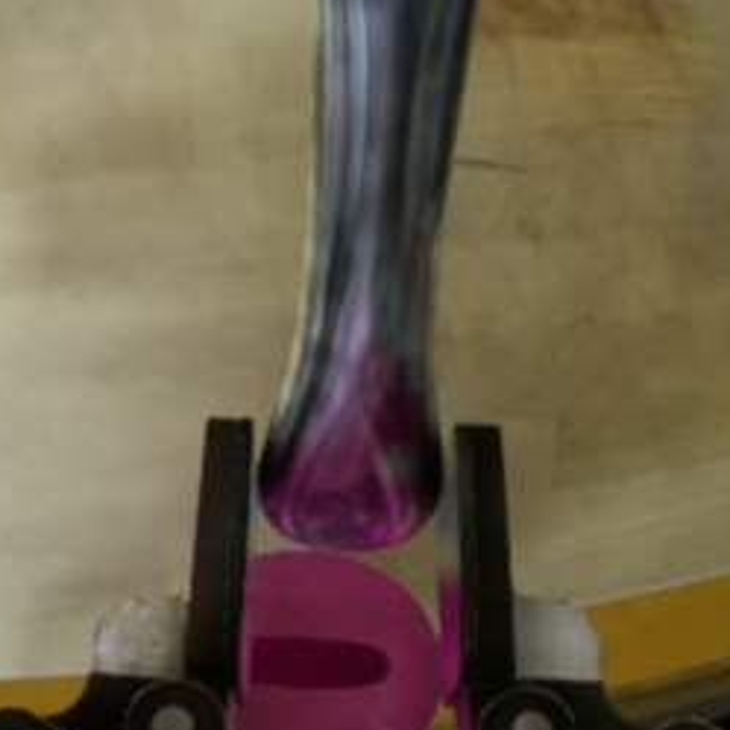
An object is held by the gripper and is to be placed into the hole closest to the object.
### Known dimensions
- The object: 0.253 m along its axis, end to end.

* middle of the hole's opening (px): (302, 662)
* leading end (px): (342, 541)
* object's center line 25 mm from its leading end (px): (350, 482)
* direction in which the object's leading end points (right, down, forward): [0.01, 0.56, 0.83]
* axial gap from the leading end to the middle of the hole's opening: 21.4 mm
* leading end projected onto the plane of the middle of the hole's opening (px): (337, 603)
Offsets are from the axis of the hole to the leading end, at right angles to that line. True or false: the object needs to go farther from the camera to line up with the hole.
False
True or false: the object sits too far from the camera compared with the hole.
True
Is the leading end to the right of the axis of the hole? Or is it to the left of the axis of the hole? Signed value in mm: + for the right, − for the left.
5.7
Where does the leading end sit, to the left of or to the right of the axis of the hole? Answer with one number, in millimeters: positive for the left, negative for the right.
-5.7
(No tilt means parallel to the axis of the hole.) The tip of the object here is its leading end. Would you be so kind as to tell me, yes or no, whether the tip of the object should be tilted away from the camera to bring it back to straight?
No
